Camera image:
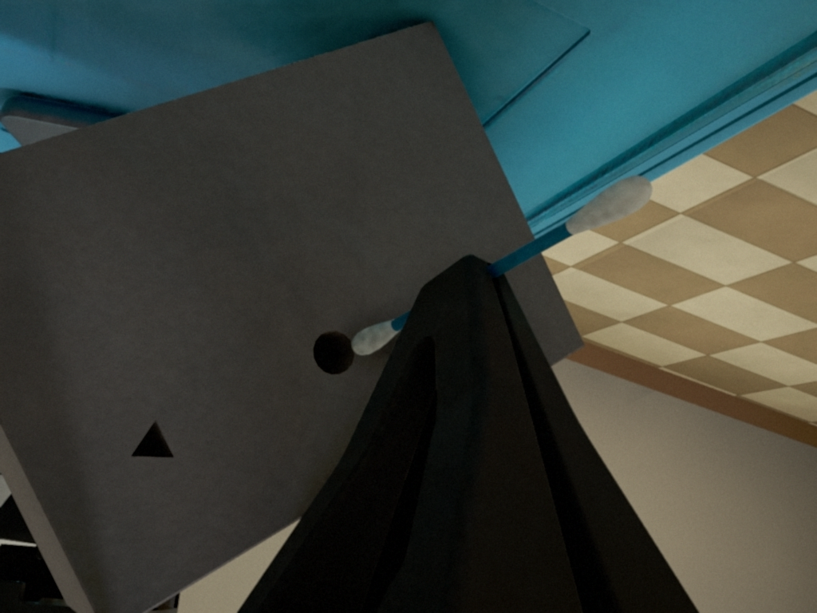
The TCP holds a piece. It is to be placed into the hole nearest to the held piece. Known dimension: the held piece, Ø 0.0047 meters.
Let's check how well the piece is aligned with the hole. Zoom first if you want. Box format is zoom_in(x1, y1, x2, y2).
zoom_in(310, 280, 440, 410)
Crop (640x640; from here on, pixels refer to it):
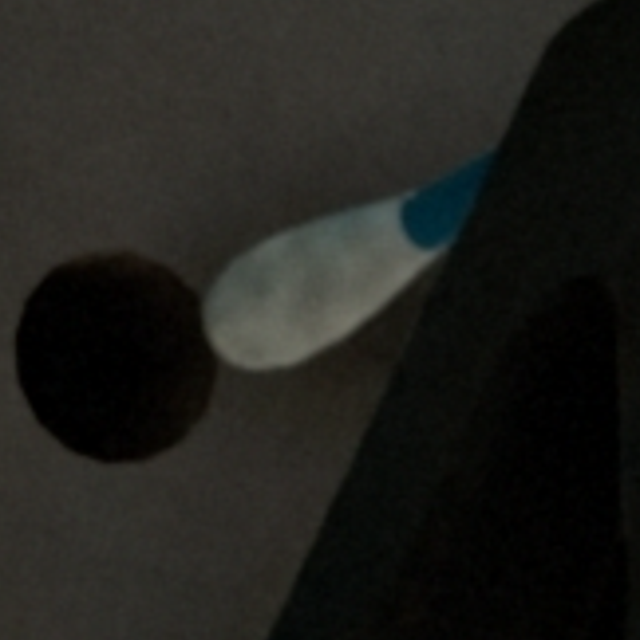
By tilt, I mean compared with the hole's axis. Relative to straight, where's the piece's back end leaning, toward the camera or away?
It's leaning away from the camera.
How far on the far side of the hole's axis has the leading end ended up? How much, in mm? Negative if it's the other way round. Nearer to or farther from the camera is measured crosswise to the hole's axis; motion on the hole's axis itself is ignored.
0
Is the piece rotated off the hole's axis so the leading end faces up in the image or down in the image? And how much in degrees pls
5.9° down
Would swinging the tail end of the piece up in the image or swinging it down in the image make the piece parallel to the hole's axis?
down
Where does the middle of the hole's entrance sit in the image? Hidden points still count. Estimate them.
x=117, y=356
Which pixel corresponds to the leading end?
x=229, y=330
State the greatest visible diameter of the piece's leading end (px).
100
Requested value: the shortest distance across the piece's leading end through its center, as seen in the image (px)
81
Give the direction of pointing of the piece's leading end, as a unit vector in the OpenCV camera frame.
[-0.55, 0.32, 0.77]
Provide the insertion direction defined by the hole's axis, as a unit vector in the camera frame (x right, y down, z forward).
[-0.46, 0.18, 0.87]
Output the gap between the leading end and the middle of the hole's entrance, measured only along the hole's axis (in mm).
10
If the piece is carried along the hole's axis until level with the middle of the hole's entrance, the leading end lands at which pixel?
x=126, y=365
